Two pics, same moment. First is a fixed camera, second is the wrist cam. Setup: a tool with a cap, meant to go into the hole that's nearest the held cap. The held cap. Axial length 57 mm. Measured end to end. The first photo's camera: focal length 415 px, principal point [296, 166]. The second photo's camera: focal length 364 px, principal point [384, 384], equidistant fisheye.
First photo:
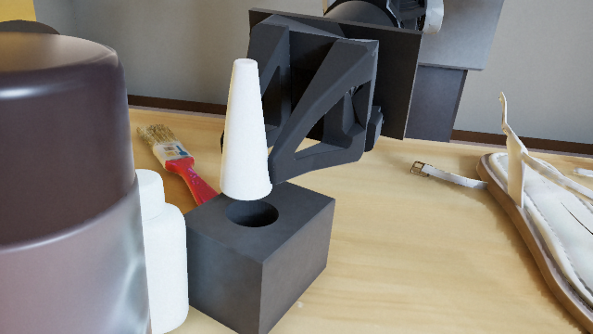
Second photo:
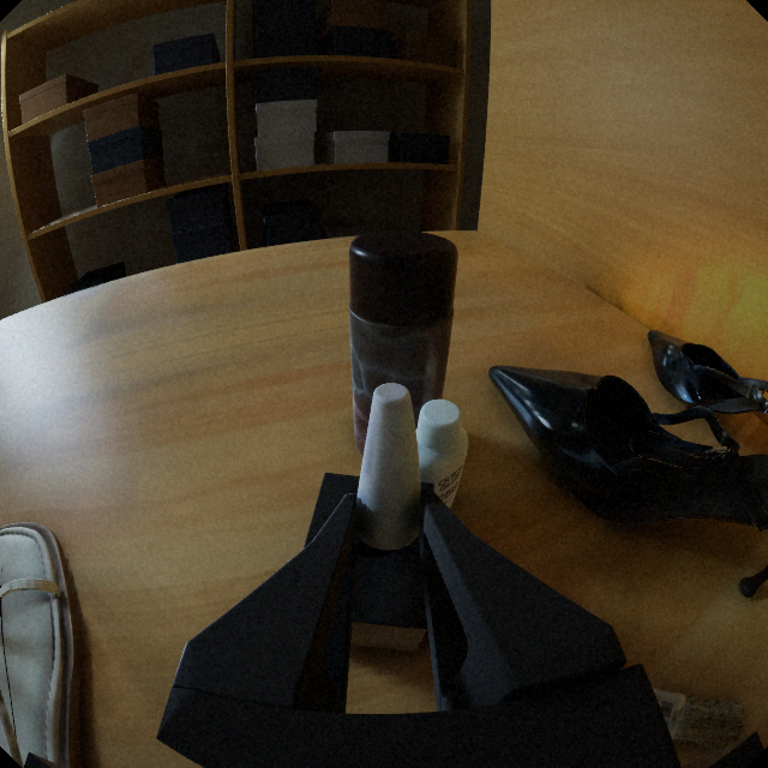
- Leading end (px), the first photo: [246, 187]
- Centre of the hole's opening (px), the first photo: [252, 212]
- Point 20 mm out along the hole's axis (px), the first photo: [253, 172]
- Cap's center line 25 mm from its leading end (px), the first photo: [245, 136]
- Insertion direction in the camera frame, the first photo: [-0.08, 0.90, 0.43]
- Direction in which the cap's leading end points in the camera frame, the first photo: [-0.06, 0.87, 0.49]
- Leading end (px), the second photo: [387, 524]
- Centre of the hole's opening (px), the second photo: [372, 530]
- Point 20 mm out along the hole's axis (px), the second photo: [372, 501]
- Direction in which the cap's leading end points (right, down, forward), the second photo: [-0.01, 0.83, 0.55]
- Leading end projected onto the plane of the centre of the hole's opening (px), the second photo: [386, 537]
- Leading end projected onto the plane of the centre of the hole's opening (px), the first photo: [245, 206]

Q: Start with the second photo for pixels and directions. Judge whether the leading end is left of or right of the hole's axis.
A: Right

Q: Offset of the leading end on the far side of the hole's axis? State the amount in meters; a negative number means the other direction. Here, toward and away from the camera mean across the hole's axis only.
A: -0.0030

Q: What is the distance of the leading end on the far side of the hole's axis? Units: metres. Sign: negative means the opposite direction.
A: -0.0030

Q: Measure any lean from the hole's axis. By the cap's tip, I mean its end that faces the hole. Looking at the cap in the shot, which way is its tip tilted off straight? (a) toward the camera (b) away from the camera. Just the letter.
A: a
